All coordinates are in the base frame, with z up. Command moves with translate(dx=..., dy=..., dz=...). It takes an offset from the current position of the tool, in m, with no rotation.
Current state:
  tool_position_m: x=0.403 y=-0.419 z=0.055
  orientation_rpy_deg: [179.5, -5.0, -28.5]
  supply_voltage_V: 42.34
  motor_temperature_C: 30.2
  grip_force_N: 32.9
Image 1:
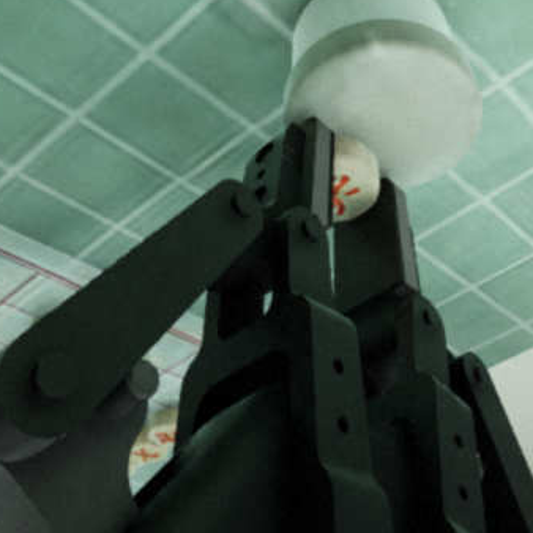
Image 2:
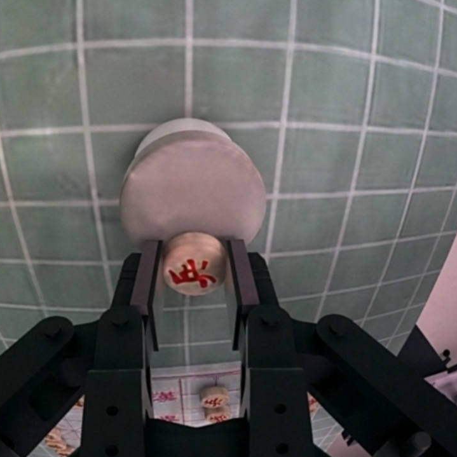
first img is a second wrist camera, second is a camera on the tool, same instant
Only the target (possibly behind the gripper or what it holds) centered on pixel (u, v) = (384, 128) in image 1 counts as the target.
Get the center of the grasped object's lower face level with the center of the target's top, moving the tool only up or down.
translate(dx=0.000, dy=0.000, dz=-0.002)
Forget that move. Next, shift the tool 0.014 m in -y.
translate(dx=0.000, dy=-0.014, dz=0.000)
